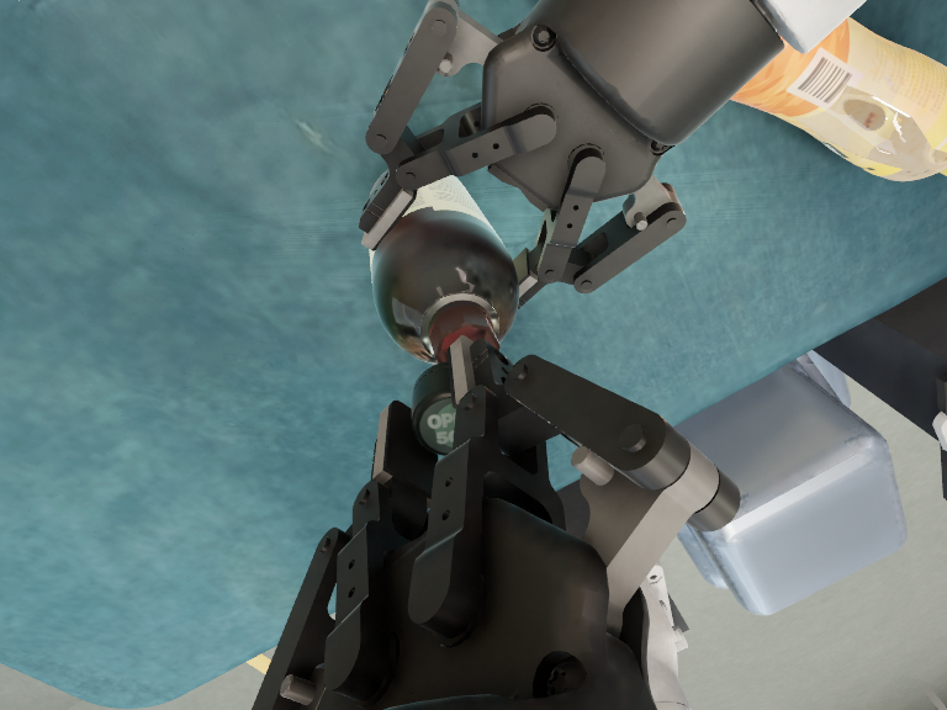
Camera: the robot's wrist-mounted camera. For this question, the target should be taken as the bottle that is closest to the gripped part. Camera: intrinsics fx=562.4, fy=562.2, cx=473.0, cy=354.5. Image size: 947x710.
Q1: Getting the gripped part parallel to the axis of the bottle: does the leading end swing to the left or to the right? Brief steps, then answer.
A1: Leading end at (452, 394)
10 mm back along its center line: (453, 411)
If it were straight, that would be at (456, 410)
The difference has a component of 2.8 px to the left
At about 2.84 px/mm, that's 2.8 / 2.84 = 1.0 mm
Its rear end leans asin(1.0 / 10) = 6° that way, so its leading end points to the right
Final answer: Left
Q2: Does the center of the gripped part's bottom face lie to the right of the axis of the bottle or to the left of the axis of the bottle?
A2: Left
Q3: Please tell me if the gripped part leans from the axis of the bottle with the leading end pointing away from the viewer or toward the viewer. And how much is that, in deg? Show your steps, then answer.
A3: Leading end at (452, 394)
10 mm back along its center line: (453, 411)
If it were straight, that would be at (456, 410)
The difference has a component of 0.6 px toward the viewer
At about 2.26 px/mm, that's 0.6 / 2.26 = 0.3 mm
Its rear end leans asin(0.3 / 10) = 2° that way, so its leading end points away from the viewer
Final answer: Away, 2 degrees
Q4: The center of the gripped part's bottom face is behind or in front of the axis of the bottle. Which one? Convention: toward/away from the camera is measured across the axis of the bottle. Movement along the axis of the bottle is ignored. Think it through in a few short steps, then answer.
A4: Leading end at (452, 394), bottle at (467, 351)
Gap along the axis ≈ 7.9 mm
Pushed straight on, it lands at (449, 383)
Its miss has a component of 24.5 px away from the viewer
Scale that way ≈ 2.23 px/mm
Offset = 24.5 / 2.23 = 11.0 mm
Final answer: Behind
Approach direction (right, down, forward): [-0.18, -0.51, 0.84]
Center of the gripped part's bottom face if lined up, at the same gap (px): (471, 363)
